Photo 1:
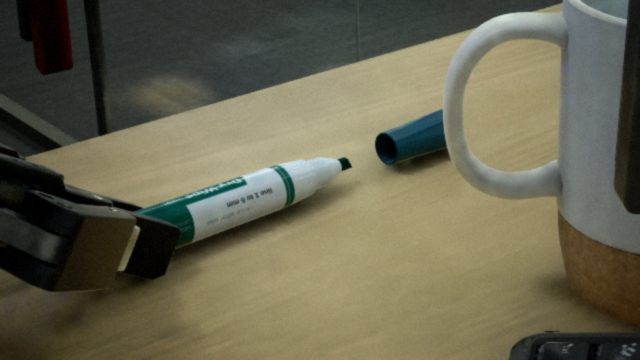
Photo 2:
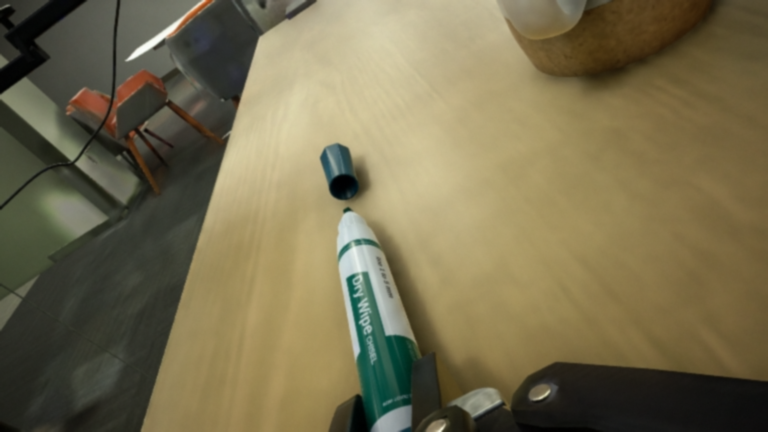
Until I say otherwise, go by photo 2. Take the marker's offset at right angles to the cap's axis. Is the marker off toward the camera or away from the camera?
away from the camera
